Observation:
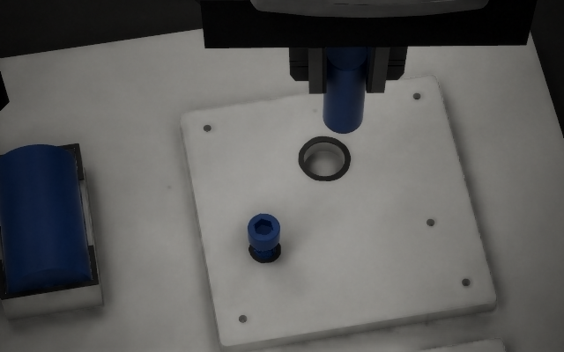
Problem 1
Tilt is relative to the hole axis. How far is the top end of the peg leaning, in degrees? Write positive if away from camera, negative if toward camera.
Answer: -4.0°
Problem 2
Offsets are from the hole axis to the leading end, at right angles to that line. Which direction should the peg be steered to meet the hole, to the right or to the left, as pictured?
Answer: It should be steered to the left.
